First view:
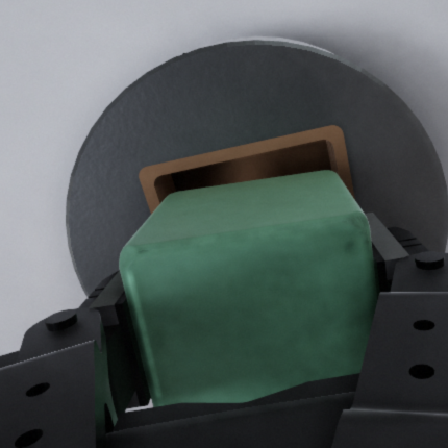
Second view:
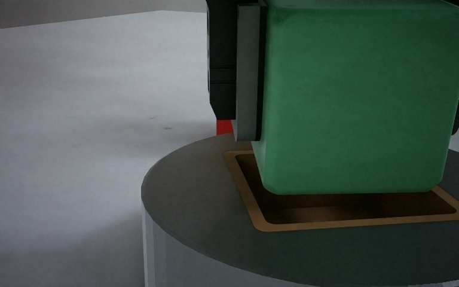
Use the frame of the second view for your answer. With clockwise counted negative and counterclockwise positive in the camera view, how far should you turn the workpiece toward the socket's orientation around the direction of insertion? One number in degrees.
+4°

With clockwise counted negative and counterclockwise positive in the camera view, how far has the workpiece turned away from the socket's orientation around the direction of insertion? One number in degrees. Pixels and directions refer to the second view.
-4°

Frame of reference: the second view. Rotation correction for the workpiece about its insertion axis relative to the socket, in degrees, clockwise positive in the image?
-4

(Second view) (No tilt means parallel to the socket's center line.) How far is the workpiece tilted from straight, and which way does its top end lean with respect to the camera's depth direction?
6 degrees, top end toward the camera

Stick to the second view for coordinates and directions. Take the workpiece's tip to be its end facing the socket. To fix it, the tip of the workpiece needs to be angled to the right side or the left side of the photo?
It needs to be angled to the right side.

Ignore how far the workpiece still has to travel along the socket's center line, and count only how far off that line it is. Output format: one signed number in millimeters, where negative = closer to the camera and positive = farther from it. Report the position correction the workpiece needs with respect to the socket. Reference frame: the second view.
-3.2

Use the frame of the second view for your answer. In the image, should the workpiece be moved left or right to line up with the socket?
Right
